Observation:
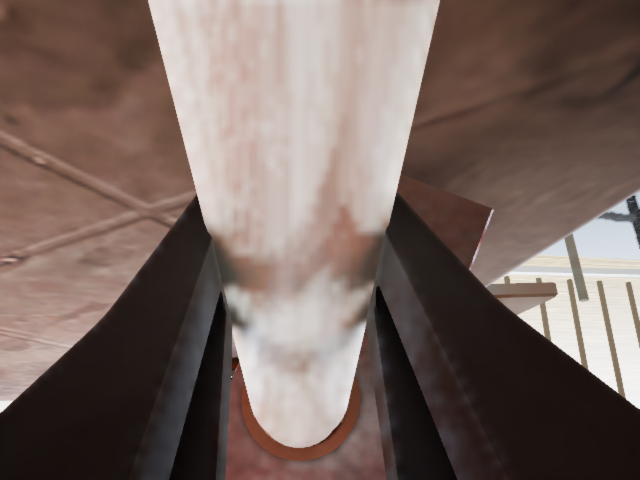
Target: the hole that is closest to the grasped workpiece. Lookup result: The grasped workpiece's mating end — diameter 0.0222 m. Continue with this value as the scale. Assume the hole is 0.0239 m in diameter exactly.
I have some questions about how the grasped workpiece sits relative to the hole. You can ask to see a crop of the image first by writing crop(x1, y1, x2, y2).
crop(130, 150, 460, 480)
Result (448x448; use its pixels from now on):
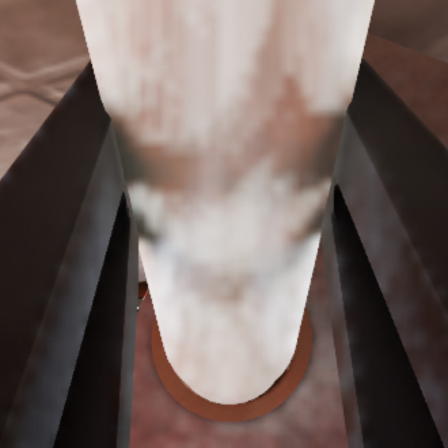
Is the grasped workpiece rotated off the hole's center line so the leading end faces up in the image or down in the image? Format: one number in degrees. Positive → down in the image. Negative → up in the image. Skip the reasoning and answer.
10
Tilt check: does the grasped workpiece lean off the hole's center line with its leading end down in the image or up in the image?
Down
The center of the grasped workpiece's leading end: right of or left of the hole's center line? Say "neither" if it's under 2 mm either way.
neither
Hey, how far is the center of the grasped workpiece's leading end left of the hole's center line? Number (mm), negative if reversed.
0
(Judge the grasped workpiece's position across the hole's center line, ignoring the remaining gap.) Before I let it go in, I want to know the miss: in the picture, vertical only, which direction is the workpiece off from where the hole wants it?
Down
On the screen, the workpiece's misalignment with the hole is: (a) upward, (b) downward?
(b) downward
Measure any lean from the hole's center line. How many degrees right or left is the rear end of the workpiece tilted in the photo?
3° right.
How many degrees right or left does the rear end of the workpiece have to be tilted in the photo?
3° left.
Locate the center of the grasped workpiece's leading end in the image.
(230, 350)
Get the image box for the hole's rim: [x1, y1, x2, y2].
[167, 272, 295, 404]
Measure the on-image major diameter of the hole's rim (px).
133
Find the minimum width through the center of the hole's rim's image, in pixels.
128
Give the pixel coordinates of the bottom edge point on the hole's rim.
(230, 404)
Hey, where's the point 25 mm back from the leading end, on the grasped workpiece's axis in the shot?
(229, 297)
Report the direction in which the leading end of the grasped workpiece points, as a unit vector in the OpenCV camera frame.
[-0.03, 0.55, 0.84]
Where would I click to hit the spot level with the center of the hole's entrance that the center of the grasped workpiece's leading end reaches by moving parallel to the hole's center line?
(233, 355)
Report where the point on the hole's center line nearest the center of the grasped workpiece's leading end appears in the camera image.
(228, 329)
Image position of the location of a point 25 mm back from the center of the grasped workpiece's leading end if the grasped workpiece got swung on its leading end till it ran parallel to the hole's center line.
(219, 327)
